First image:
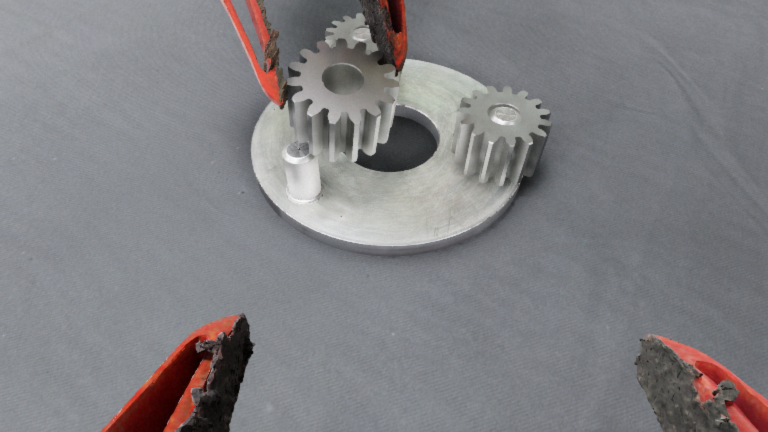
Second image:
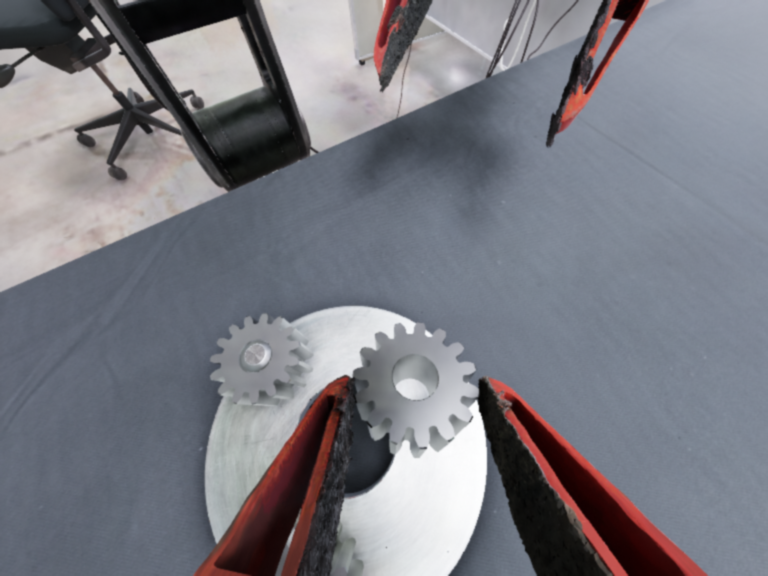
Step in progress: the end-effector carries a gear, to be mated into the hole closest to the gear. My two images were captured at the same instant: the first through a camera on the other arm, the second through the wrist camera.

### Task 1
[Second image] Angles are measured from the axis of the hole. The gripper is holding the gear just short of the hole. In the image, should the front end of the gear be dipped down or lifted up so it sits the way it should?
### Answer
up
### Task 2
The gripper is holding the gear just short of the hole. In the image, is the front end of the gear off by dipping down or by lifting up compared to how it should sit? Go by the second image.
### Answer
down
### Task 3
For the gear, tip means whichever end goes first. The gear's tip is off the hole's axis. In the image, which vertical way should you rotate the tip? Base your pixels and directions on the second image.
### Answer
Up
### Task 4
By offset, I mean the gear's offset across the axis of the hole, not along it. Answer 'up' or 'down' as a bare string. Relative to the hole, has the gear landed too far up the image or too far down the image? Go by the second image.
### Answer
up
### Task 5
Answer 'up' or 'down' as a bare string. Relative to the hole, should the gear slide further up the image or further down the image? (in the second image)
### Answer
down
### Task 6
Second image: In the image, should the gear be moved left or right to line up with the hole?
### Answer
Left
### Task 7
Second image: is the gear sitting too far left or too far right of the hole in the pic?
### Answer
too far right
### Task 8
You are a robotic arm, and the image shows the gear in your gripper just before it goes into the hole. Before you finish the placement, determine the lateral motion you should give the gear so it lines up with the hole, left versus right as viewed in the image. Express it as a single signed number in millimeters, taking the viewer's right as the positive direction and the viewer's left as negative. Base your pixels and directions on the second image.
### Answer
-30.7 mm
